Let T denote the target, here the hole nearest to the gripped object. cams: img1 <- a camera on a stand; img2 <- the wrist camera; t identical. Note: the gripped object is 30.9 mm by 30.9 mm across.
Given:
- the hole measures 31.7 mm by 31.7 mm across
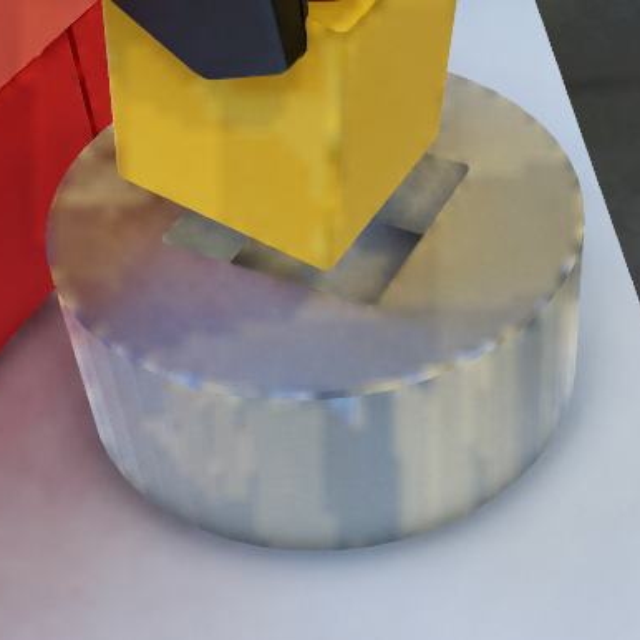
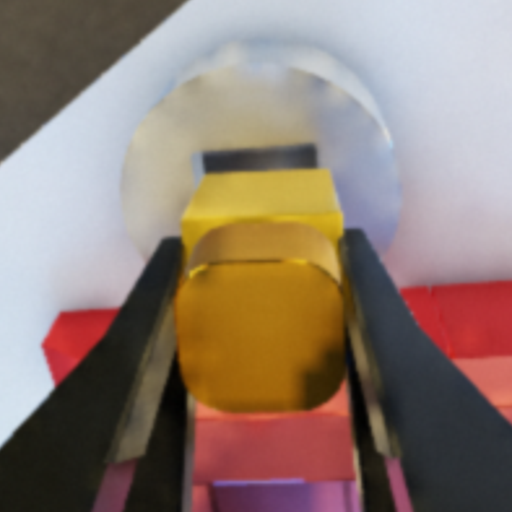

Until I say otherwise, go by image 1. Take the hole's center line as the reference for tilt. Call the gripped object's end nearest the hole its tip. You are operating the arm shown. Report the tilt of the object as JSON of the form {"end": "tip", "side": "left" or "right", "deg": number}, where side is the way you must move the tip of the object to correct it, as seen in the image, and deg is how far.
{"end": "tip", "side": "right", "deg": 7}
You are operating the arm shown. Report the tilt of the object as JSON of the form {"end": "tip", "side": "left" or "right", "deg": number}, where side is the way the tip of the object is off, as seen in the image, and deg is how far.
{"end": "tip", "side": "left", "deg": 7}
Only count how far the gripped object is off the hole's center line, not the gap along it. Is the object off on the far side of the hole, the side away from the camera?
No
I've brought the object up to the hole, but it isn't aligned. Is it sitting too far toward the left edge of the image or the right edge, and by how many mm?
The left edge, 4 mm
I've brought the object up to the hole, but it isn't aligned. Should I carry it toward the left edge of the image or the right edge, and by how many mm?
The right edge, 4 mm
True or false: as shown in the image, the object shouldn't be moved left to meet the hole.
True
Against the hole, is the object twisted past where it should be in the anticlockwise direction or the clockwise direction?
clockwise
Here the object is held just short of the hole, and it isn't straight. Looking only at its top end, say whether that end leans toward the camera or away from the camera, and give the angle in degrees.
Toward the camera, 6°
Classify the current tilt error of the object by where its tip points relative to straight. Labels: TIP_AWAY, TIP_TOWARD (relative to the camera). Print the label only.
TIP_AWAY
